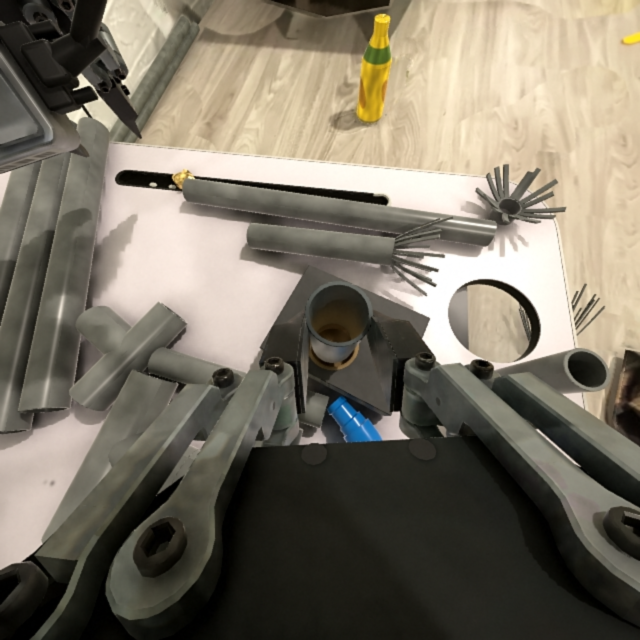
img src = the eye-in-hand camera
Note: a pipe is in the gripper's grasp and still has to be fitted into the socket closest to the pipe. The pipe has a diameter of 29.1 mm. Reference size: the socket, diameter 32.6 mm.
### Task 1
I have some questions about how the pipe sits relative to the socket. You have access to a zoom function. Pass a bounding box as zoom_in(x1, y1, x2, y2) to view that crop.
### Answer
zoom_in(270, 280, 390, 400)
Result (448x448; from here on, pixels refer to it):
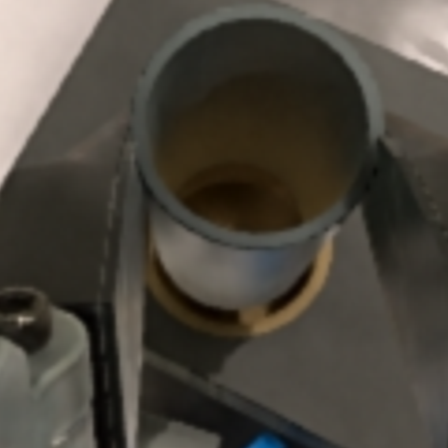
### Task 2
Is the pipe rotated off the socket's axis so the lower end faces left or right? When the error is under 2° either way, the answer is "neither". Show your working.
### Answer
Lower end at (234, 229)
50 mm back along its center line: (247, 168)
If it were straight, that would be at (240, 136)
The difference has a component of 6.6 px right
At about 7.32 px/mm, that's 6.6 / 7.32 = 0.9 mm
Its tail end leans asin(0.9 / 50) = 1° that way, so its lower end points left
Answer: neither
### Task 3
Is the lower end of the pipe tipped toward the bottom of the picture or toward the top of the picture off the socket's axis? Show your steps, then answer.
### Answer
Lower end at (234, 229)
50 mm back along its center line: (247, 168)
If it were straight, that would be at (240, 136)
The difference has a component of 31.2 px toward the bottom of the picture
At about 6.91 px/mm, that's 31.2 / 6.91 = 4.5 mm
Its tail end leans asin(4.5 / 50) = 5° that way, so its lower end points toward the top of the picture
Answer: Up
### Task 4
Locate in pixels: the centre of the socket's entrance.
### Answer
(234, 238)
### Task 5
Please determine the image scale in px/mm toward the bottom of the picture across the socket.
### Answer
5.1
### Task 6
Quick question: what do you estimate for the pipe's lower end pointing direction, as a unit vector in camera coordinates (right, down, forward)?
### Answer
[0.01, 0.24, 0.97]
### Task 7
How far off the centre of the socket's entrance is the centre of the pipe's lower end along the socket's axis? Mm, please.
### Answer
Unclear when looking along the axis: about 0 to 19 mm. A side view would settle it.
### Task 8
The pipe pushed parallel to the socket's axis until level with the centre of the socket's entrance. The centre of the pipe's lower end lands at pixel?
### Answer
(233, 240)
